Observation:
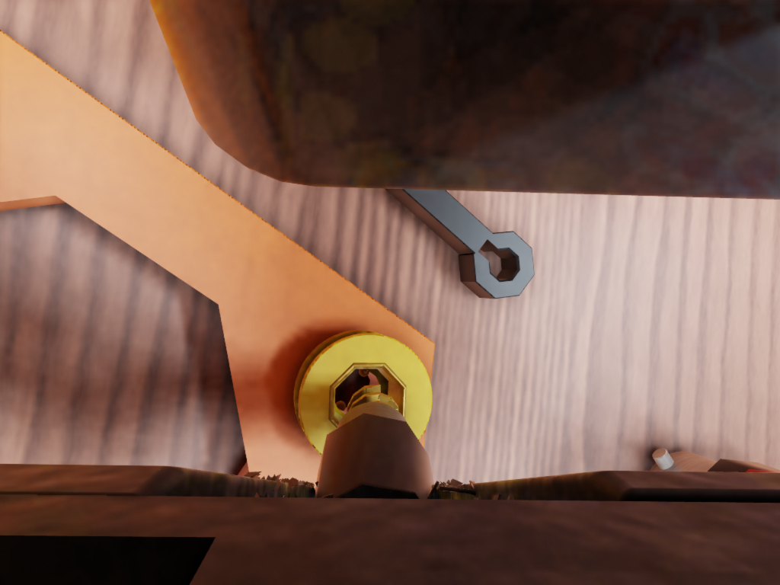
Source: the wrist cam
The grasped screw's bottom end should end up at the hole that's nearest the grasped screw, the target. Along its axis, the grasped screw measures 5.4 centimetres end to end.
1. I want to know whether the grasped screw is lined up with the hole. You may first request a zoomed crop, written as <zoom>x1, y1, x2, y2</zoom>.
<zoom>300, 300, 490, 490</zoom>
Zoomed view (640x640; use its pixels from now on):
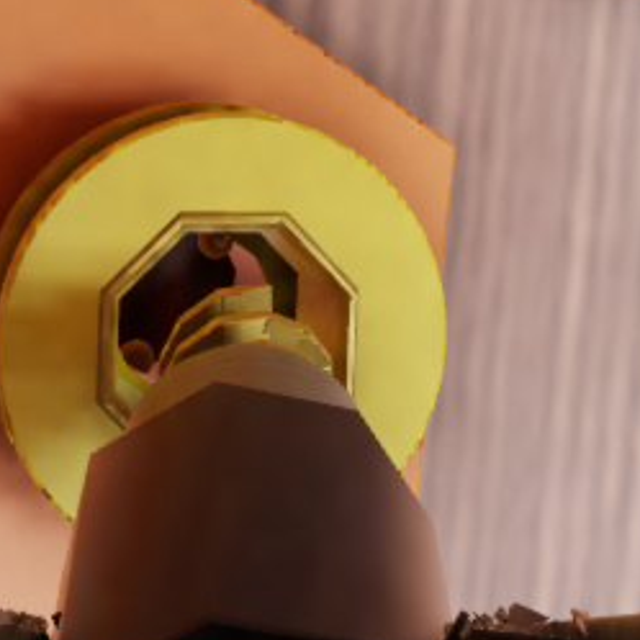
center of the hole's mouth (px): (229, 345)
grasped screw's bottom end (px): (245, 358)
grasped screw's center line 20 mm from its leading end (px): (246, 490)
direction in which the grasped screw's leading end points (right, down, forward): [-0.03, -0.23, 0.97]
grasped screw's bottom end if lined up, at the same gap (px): (243, 357)
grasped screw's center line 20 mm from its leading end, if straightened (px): (324, 422)
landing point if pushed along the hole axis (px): (231, 347)
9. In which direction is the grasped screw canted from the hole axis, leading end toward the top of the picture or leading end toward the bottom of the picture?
up
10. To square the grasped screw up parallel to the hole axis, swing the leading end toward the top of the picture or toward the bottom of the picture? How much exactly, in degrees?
12.0 degrees down
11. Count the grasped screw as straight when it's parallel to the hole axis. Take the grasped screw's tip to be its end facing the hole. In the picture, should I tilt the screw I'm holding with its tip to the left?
Yes
